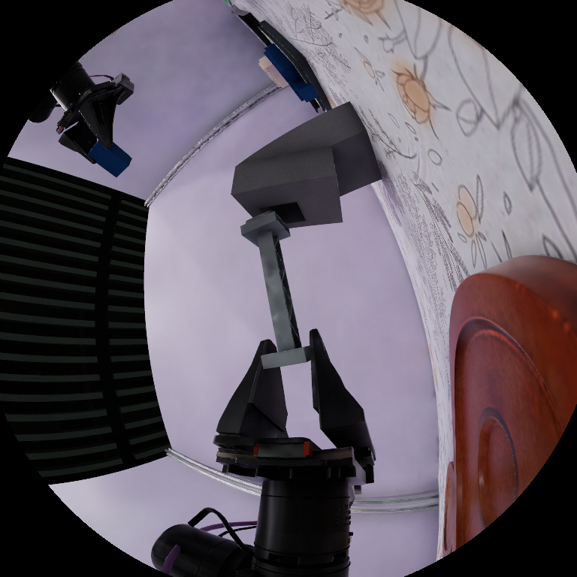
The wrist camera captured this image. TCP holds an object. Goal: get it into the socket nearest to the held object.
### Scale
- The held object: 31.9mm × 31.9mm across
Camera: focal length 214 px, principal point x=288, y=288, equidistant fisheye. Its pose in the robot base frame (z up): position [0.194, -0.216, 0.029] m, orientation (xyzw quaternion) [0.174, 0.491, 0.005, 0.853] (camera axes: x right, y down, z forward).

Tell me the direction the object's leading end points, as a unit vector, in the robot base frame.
[-0.03, -1.00, 0.00]

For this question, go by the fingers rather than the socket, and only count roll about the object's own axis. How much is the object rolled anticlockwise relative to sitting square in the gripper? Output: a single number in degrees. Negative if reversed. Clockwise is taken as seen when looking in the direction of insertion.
2

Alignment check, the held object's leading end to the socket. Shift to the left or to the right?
Right

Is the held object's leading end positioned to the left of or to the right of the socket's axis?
Left

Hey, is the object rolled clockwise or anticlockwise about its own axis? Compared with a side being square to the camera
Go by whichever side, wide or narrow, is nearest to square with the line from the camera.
Anticlockwise

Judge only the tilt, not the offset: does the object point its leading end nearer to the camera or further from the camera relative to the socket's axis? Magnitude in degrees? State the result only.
Further, 6°

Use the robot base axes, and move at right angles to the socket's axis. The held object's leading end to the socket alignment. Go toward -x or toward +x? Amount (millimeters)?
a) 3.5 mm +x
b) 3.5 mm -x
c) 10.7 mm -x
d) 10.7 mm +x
d

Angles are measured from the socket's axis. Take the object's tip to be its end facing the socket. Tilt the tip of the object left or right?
Right

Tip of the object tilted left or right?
Left
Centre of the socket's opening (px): x=283, y=214
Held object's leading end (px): x=264, y=222
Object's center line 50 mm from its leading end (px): x=274, y=274
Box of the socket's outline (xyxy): [258, 201, 305, 225]
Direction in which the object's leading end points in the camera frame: [-0.20, -0.94, 0.27]
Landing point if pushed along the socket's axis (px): x=265, y=213
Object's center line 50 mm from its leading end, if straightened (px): x=262, y=277
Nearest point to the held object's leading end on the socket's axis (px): x=283, y=223
